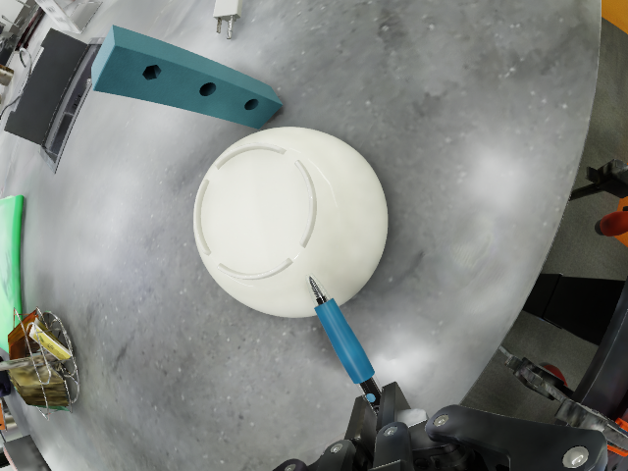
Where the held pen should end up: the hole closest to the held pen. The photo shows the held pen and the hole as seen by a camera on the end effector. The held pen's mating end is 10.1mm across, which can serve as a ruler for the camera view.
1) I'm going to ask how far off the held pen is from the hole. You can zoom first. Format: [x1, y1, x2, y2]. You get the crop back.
[60, 0, 400, 340]
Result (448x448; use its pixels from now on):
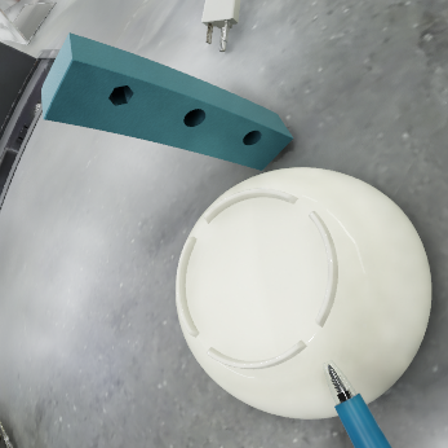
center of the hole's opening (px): (194, 118)
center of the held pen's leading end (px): (326, 361)
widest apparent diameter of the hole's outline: 24 px
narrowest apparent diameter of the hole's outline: 16 px
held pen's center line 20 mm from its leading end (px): (354, 413)
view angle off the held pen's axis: 86.8°
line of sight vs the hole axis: 43.8°
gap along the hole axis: 12.37 cm
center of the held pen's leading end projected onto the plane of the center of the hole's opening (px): (199, 118)
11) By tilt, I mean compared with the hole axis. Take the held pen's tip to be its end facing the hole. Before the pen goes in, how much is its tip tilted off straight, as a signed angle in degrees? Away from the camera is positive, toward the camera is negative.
-3.4°
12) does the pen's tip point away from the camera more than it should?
no
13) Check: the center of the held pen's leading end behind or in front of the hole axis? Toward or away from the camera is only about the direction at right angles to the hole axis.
behind
